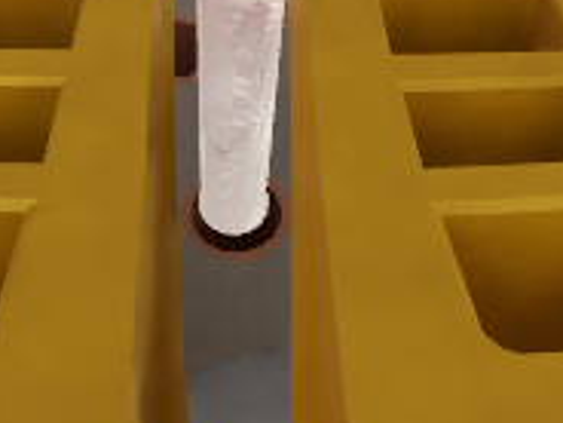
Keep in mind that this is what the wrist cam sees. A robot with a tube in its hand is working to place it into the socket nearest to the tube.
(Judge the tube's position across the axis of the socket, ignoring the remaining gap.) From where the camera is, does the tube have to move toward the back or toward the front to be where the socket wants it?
back
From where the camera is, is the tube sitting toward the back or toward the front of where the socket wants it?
front
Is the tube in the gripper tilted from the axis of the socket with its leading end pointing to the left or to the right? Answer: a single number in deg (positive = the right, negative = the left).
-1
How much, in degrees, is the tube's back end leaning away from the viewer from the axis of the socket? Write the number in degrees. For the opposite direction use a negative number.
-9
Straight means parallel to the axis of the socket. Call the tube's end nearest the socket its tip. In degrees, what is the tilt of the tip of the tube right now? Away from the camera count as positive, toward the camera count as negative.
+9°
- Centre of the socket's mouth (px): [236, 213]
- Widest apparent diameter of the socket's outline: 92 px
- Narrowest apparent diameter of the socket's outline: 76 px
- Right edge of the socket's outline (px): [282, 212]
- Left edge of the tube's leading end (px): [198, 203]
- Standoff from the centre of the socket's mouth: 14.6 mm
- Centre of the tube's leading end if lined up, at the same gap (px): [234, 144]
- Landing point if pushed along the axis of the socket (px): [235, 268]
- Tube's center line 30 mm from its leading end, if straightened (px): [229, 19]
